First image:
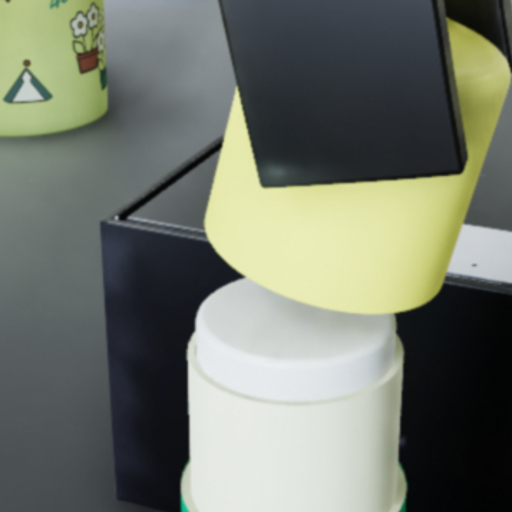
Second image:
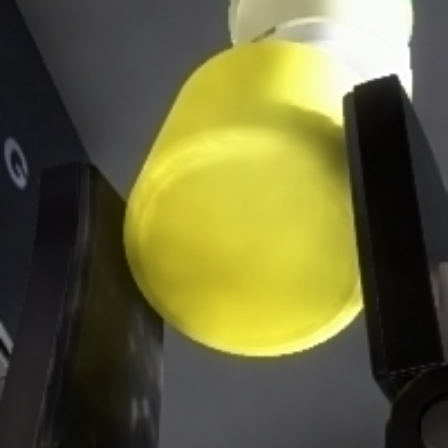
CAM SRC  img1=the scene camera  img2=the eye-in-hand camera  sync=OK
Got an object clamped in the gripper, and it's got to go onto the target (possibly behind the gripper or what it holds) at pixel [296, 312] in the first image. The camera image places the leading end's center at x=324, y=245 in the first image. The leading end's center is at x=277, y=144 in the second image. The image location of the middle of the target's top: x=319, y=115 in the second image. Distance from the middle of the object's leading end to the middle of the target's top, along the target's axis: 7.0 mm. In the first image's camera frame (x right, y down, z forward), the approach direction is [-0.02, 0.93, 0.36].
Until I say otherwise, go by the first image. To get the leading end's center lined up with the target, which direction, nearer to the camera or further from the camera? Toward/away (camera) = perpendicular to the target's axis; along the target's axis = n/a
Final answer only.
Nearer
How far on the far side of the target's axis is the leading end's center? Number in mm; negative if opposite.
5
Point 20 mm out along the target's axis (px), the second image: x=319, y=207
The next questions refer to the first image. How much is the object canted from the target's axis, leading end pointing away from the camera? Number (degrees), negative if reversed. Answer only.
4
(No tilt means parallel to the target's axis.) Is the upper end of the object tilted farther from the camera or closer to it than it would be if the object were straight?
closer
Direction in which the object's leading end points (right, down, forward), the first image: [-0.24, 0.88, 0.41]
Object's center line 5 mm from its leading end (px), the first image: x=334, y=211
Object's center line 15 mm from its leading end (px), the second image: x=264, y=194
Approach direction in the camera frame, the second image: [0.05, -0.55, 0.83]
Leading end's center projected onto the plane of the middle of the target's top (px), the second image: x=279, y=114
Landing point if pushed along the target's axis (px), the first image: x=323, y=295
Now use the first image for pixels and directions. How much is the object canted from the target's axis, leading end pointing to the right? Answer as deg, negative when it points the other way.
-13
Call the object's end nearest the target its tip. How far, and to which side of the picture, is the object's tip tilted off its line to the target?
13° to the left
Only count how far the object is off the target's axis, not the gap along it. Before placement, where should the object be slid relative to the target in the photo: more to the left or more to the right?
It should be slid more to the left.
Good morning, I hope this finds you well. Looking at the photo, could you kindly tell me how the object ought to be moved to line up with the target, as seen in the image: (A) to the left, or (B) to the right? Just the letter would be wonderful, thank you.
A
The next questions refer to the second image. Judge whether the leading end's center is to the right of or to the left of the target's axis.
Left
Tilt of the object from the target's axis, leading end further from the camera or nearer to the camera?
Further
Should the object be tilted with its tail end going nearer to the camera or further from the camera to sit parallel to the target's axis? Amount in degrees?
13° further
